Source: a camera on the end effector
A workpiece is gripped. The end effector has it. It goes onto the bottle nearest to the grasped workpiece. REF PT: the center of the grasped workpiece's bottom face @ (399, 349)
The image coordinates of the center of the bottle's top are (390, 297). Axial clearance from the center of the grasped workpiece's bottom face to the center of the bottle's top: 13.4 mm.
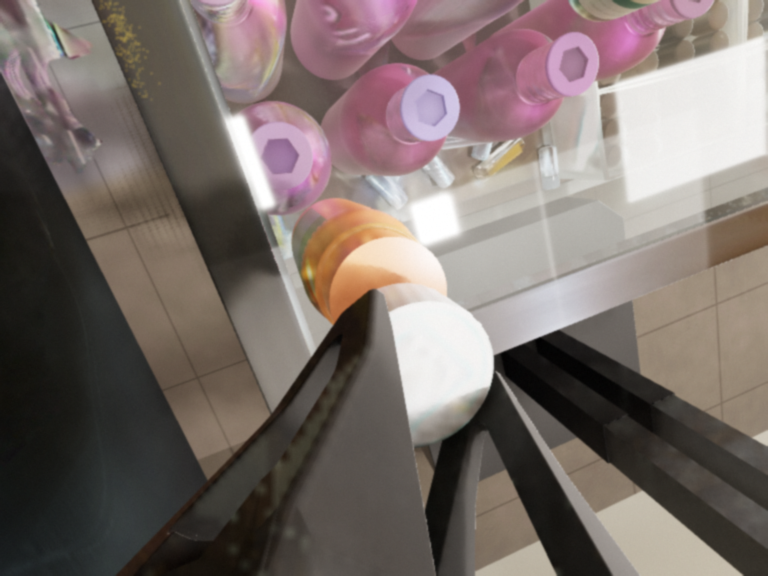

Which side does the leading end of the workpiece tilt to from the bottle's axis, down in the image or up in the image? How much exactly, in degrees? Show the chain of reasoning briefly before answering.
Leading end at (399, 349)
10 mm back along its center line: (410, 363)
If it were straight, that would be at (409, 363)
The difference has a component of 0.1 px down in the image
At about 3.35 px/mm, that's 0.1 / 3.35 = 0.0 mm
Its back end leans asin(0.0 / 10) = 0° that way
So: 0 deg

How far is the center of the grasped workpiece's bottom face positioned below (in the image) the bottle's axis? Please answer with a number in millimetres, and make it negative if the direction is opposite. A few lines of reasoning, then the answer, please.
Leading end at (399, 349), bottle at (390, 297)
Gap along the axis ≈ 13.4 mm
Pushed straight on, it lands at (388, 334)
Its miss has a component of 36.9 px down in the image
Scale that way ≈ 2.96 px/mm
Offset = 36.9 / 2.96 = 12.5 mm
So: 12.5

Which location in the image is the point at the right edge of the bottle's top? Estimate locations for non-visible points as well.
(447, 293)

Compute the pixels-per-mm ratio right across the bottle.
3.0

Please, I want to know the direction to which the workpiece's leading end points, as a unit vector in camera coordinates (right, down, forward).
[-0.26, -0.25, 0.93]

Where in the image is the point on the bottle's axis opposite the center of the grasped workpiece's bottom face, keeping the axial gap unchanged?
(402, 309)
